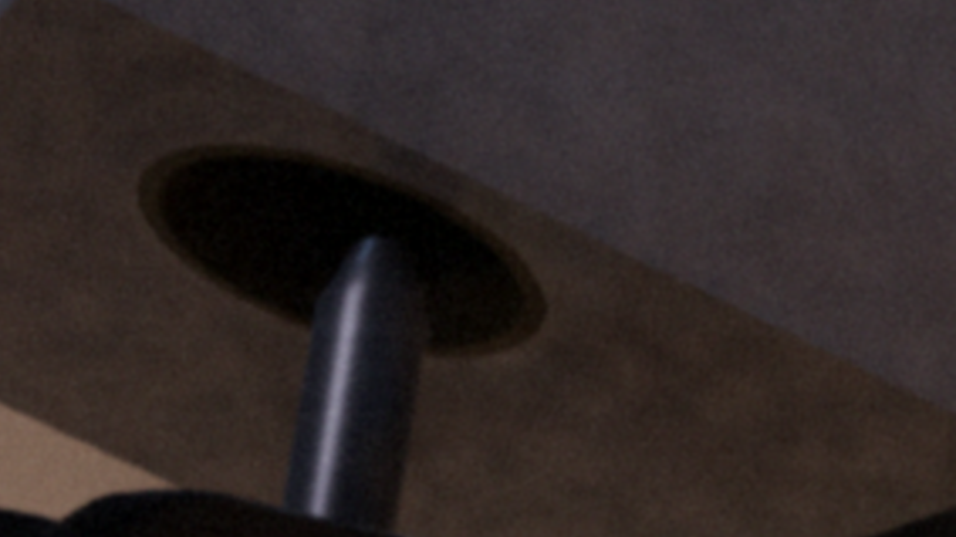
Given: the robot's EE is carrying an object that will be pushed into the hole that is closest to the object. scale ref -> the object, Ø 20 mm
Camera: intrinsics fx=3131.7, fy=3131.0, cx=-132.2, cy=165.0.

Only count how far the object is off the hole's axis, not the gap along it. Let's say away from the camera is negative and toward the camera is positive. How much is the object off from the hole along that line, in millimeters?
+7.1 mm
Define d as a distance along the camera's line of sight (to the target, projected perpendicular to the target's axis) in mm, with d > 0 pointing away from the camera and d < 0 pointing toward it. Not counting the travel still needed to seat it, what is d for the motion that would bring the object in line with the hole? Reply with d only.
7.1
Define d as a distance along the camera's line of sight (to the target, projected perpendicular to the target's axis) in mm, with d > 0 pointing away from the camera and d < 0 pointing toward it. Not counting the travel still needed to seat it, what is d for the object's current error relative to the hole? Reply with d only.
-7.1
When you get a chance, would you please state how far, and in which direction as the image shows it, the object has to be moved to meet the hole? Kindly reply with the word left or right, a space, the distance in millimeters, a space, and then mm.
left 2.1 mm
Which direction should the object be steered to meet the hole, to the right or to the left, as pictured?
It should be steered to the left.
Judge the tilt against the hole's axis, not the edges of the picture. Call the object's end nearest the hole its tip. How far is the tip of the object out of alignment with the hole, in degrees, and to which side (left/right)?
9 degrees, left
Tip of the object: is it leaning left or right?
Left.
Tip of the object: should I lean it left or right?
Right.
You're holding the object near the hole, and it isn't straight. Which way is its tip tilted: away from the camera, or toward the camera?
toward
